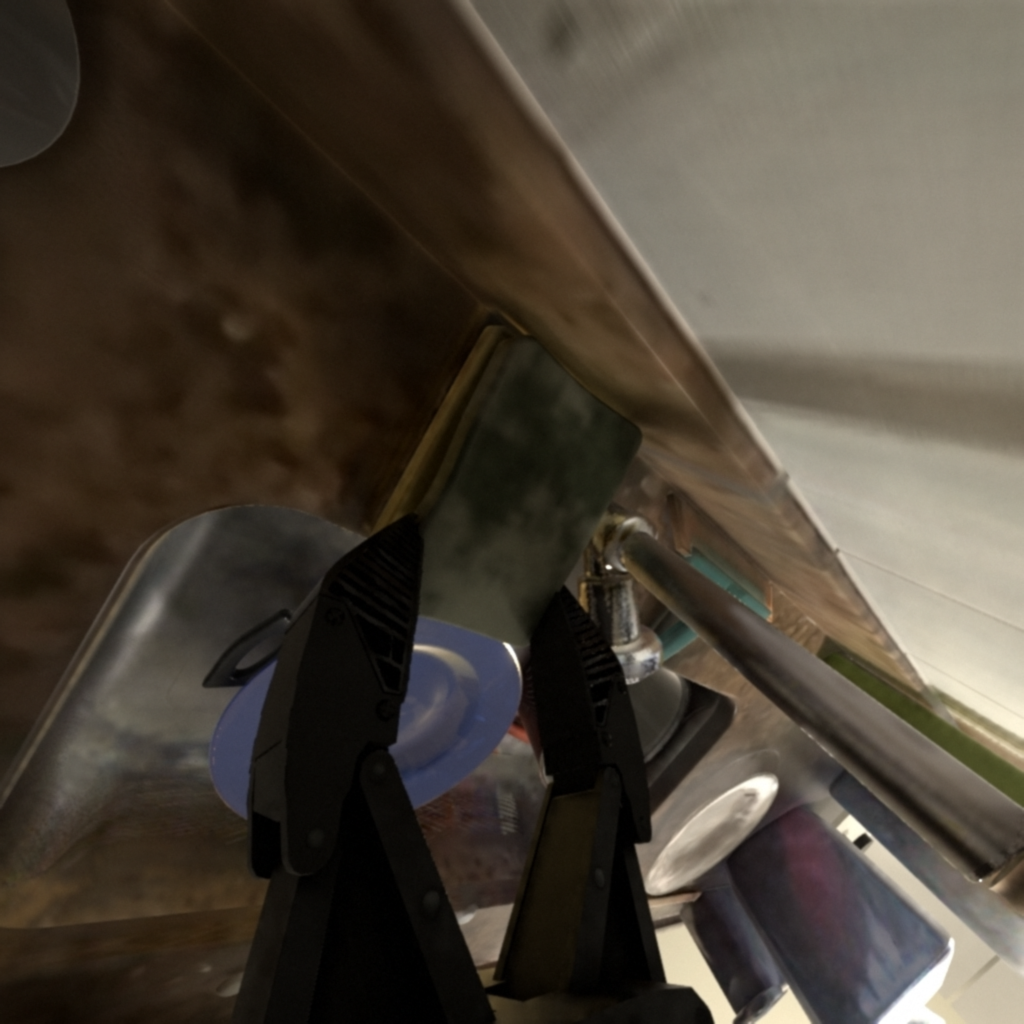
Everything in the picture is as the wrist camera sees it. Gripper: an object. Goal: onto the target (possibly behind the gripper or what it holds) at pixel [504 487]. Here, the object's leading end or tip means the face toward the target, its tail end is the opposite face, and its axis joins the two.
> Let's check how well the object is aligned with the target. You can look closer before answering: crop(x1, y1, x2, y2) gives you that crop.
crop(180, 170, 710, 700)
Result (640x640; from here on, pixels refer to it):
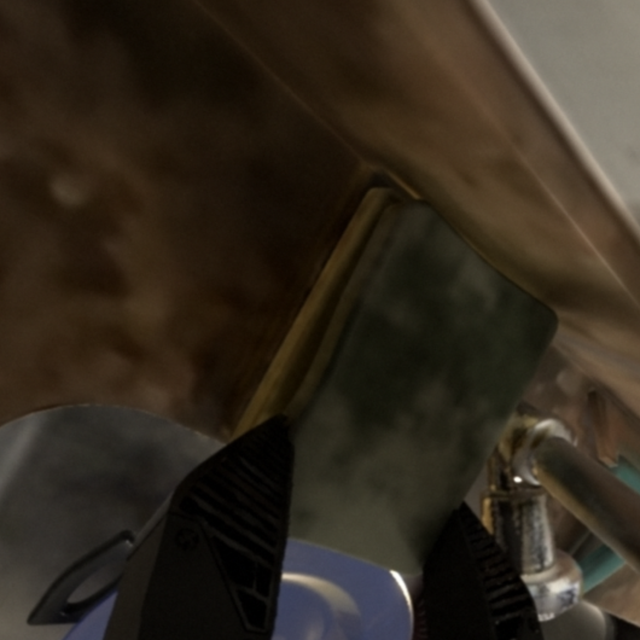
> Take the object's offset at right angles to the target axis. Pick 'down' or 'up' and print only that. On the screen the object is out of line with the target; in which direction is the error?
down
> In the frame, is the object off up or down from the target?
down
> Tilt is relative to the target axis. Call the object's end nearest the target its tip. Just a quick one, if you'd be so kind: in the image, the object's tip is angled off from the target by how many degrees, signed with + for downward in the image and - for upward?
+6°
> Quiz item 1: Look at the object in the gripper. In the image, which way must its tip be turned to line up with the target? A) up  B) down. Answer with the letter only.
A
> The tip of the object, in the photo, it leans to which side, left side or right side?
left
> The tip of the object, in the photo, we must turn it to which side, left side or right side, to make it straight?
right
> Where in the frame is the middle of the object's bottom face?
[393, 398]
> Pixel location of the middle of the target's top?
[391, 382]
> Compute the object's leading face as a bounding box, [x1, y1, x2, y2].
[233, 202, 528, 549]
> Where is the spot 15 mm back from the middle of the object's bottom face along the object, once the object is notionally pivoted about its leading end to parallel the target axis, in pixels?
[410, 415]
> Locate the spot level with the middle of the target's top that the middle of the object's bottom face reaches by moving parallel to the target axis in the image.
[382, 386]
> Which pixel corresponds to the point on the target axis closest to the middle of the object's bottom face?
[403, 393]
